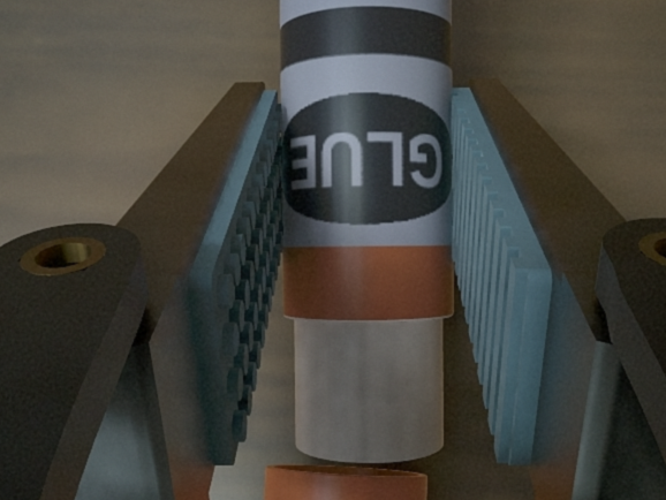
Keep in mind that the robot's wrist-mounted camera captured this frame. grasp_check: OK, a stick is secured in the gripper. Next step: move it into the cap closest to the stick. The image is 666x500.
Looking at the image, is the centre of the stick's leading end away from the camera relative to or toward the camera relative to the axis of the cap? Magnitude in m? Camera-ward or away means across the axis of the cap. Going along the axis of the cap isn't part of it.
Unclear from this view: somewhere between 0.0130 m toward and 0.0020 m away. I'd look again from closer, or from another side.
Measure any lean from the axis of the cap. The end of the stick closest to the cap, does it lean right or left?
It leans right.
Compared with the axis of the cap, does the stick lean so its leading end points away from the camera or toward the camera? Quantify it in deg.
13° away
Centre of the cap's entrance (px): (346,470)
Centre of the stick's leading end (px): (369,443)
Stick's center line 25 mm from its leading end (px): (367,282)
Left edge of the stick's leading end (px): (295,443)
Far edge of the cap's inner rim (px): (347,467)
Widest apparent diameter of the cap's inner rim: 144 px
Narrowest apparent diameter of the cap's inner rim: 8 px
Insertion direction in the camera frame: [-0.06, 0.98, -0.21]
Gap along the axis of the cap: 0.0046 m
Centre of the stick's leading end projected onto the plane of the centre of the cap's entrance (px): (367,473)
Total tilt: 14°
